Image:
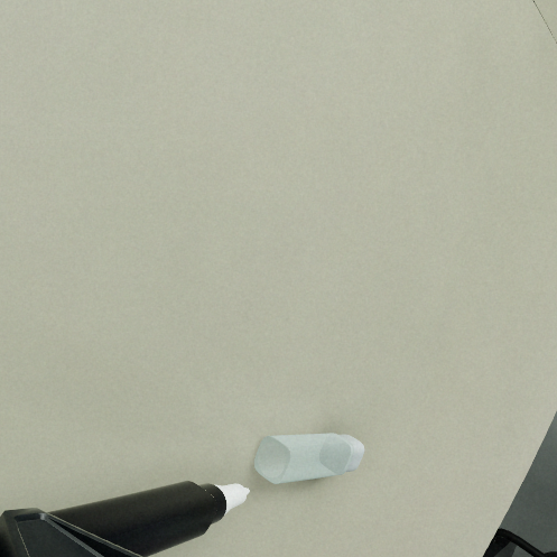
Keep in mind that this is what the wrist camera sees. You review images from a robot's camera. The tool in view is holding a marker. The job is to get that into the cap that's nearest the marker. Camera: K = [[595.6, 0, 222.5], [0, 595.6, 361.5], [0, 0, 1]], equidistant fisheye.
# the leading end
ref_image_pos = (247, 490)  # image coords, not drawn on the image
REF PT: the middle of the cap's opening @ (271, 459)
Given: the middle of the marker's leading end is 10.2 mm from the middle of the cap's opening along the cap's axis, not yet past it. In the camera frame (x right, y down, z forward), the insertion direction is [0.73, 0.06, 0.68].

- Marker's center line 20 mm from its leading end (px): (202, 505)
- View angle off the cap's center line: 42.2°
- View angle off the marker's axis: 28.7°
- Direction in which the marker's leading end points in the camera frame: [0.49, 0.04, 0.87]
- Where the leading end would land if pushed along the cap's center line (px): (277, 486)
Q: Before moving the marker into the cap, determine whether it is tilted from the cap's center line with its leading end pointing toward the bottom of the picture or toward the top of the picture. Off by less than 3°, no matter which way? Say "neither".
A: Up
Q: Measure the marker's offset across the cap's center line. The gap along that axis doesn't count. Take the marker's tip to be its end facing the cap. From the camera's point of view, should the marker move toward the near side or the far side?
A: Toward the far side.
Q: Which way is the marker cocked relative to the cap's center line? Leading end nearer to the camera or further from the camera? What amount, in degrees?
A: 16.6° further
